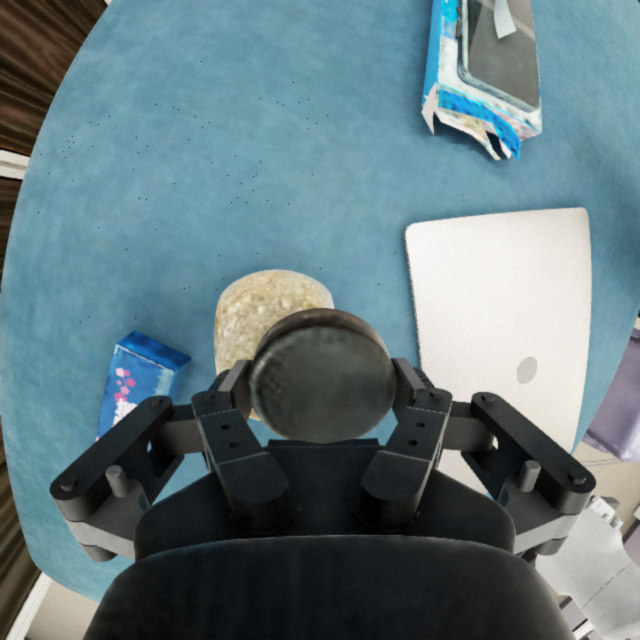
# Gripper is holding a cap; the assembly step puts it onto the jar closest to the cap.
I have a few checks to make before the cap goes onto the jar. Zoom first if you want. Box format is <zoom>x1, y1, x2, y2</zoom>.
<zoom>170, 220, 480, 530</zoom>
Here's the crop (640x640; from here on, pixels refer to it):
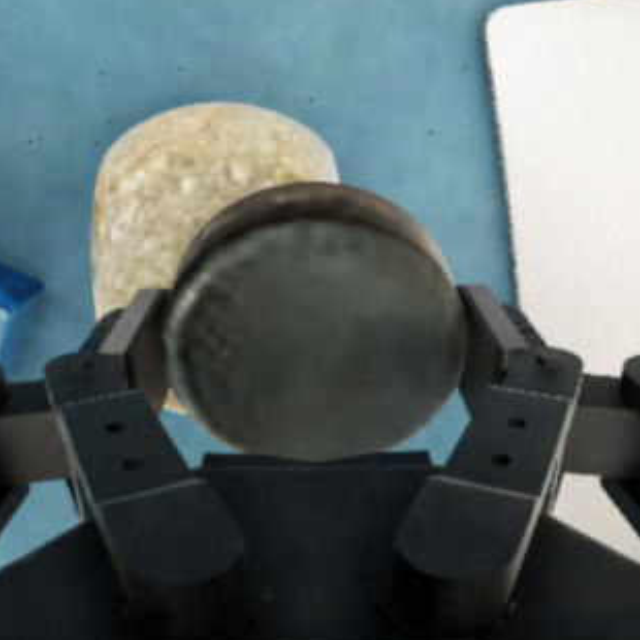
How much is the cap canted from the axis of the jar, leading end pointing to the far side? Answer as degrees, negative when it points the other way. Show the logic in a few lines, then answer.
If it were straight, the cap would be seen about 23° from end-on
It's seen about 32° from end-on
Its rear end leans 32 - 23 = 9° to the far side, so its leading end points to the near side
Final answer: -9
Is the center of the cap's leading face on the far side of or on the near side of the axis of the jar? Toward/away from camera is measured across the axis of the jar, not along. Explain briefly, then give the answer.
Leading end at (312, 312), jar at (217, 324)
Gap along the axis ≈ 9.8 mm
Pushed straight on, it lands at (308, 297)
Its miss has a component of 16.8 px to the near side
Scale that way ≈ 3.75 px/mm
Offset = 16.8 / 3.75 = 4.5 mm
Final answer: Near side
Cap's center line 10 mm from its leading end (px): (313, 336)
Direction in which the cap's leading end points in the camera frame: [0.00, -0.40, 0.92]
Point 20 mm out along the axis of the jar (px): (215, 359)
